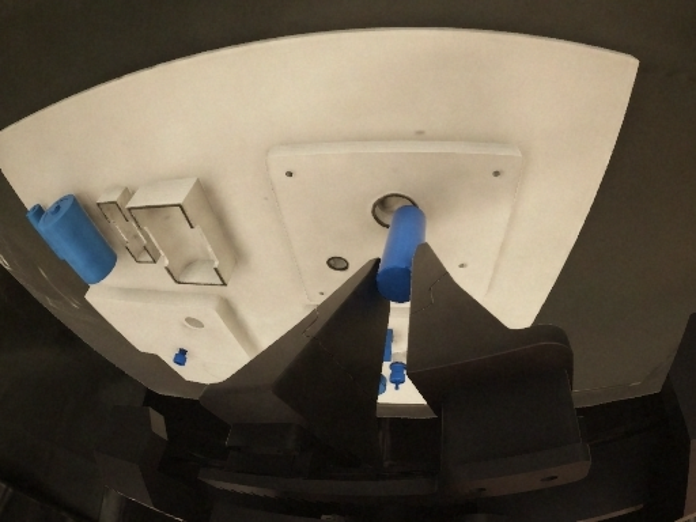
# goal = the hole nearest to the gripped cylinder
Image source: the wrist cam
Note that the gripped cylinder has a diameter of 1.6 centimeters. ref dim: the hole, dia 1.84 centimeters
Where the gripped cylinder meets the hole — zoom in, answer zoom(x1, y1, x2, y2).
zoom(290, 140, 490, 340)
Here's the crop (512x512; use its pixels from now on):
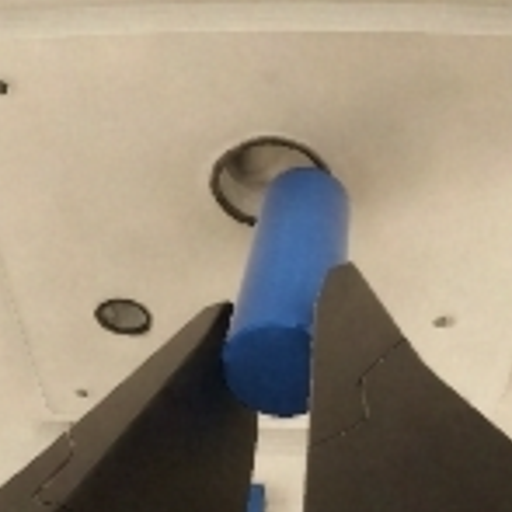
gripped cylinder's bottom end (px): [306, 207]
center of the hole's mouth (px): [270, 184]
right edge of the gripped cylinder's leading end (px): [351, 209]
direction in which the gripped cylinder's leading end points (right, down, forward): [0.21, -0.53, 0.82]
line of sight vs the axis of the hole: 42 degrees
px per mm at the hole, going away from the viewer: 4.1
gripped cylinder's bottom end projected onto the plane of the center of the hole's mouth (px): [305, 186]
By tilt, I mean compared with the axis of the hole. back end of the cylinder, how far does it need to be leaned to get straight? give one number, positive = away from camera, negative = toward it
+17°
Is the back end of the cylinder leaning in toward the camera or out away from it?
toward
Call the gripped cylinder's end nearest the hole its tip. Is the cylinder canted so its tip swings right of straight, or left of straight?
Right
